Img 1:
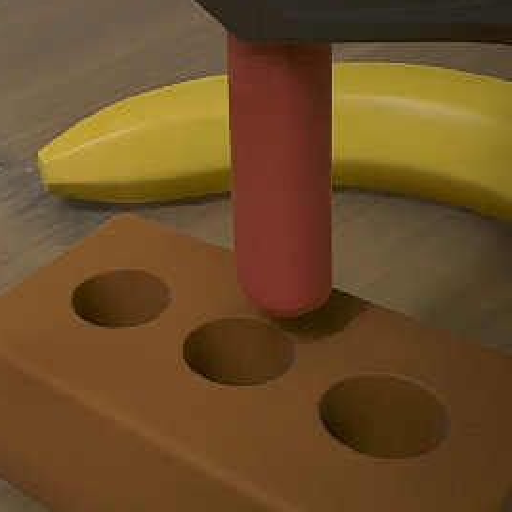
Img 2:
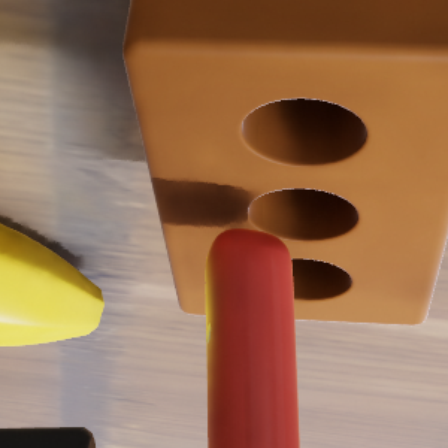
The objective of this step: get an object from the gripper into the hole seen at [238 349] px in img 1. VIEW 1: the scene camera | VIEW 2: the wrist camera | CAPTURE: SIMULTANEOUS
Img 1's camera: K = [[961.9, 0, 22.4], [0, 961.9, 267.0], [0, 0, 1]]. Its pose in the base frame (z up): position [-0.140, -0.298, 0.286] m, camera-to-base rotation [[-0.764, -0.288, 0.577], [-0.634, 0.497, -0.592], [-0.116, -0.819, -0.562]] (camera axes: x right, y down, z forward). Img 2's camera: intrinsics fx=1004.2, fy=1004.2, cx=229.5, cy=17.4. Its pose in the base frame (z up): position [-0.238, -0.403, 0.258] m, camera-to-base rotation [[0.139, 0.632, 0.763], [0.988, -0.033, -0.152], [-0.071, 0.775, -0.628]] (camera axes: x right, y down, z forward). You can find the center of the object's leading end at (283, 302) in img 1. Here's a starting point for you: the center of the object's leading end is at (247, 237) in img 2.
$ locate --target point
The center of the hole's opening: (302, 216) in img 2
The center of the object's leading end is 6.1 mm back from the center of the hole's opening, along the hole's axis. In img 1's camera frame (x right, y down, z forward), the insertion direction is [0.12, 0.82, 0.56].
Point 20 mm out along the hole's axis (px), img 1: (240, 259)
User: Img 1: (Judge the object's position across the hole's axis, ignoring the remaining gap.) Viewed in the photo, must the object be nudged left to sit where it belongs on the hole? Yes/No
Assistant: Yes
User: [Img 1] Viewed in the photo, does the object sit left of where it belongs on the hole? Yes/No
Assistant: No
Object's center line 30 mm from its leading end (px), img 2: (238, 409)
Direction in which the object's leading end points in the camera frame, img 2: [0.06, -0.77, 0.64]
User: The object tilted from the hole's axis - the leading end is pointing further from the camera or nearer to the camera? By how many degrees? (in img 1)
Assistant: Further, 1°
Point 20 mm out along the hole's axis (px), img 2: (299, 322)
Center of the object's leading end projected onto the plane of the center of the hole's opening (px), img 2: (249, 206)
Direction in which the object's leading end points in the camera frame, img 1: [0.11, 0.81, 0.58]
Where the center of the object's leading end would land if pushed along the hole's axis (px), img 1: (282, 329)
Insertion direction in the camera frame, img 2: [0.07, -0.77, 0.63]
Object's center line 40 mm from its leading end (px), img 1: (294, 103)
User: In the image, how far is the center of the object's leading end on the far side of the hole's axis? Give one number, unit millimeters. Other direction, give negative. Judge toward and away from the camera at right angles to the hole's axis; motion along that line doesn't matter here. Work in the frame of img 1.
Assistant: 6.5
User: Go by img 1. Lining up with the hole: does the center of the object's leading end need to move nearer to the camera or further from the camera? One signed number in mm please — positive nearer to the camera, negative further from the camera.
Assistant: 6.5
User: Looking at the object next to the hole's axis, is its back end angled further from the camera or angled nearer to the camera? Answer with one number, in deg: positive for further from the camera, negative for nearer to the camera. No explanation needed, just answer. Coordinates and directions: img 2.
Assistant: -1
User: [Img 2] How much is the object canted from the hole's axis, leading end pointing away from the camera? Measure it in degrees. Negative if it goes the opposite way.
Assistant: 1
